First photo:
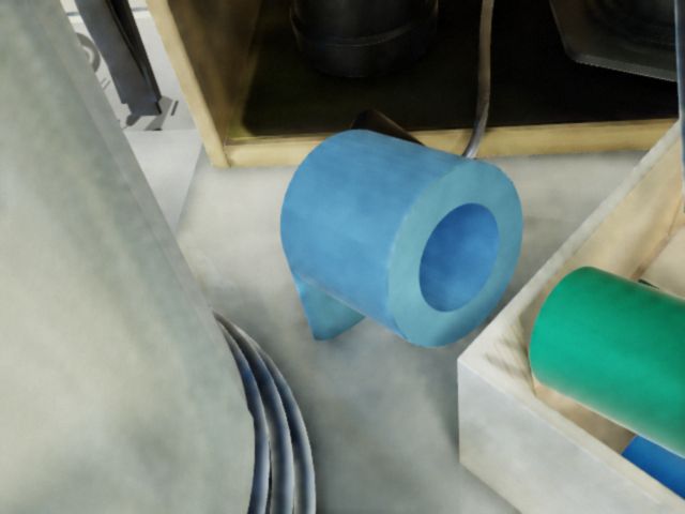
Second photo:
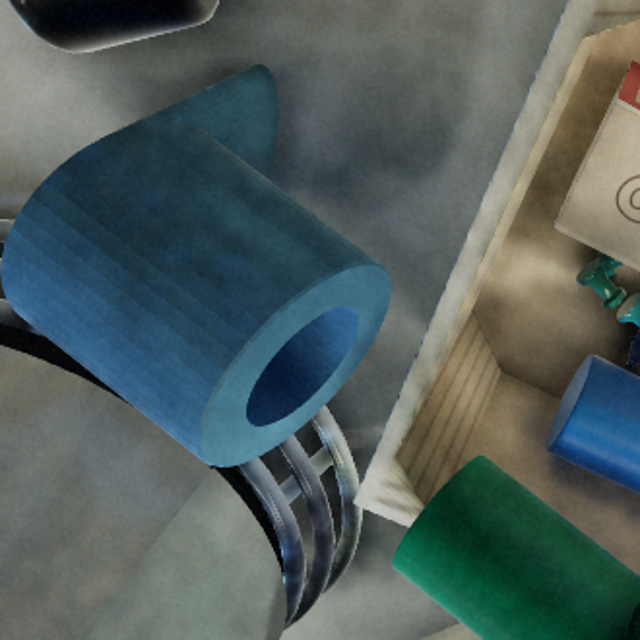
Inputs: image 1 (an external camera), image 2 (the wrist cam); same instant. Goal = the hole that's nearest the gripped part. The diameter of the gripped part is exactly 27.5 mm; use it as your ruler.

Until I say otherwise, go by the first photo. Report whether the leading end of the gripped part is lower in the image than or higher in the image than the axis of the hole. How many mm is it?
4.5 mm lower

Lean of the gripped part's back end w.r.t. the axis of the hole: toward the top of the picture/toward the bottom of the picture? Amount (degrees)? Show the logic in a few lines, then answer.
Leading end at (568, 326)
20 mm back along its center line: (656, 364)
If it were straight, that would be at (656, 365)
The difference has a component of 1.6 px toward the top of the picture
At about 5.17 px/mm, that's 1.6 / 5.17 = 0.3 mm
Its back end leans asin(0.3 / 20) = 1° that way, so its leading end points toward the bottom of the picture
So: 1 degree up

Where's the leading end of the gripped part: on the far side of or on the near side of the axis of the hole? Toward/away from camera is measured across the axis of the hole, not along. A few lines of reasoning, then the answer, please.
The first photo: leading end at (568, 326), hole at (460, 258)
The second photo: leading end at (437, 508), hole at (305, 366)
Let g be the gap along the axis, d the offset away from the first photo's camera, and s the offset downward in the first photo
s ≈ 4.5 mm
In the first photo it looks 26.7 mm out along the axis: 0.79 g + 0.61 d - 0.01 s = 26.7
In the second photo it looks 6.0 mm across the axis (down is positive): -0.99 d + 0.16 s = 6.0
Solving: g = 38.0 mm, d = -5.3 mm
So: near side
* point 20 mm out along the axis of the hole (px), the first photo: (522, 284)
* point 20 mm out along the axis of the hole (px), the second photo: (383, 427)
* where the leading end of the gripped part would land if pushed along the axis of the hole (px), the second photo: (290, 393)
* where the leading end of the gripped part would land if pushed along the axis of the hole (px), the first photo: (441, 269)

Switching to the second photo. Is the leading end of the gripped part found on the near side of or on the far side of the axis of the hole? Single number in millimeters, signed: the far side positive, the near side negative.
3.6

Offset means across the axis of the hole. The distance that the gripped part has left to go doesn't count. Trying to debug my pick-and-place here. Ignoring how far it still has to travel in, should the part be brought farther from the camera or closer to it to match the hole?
Closer
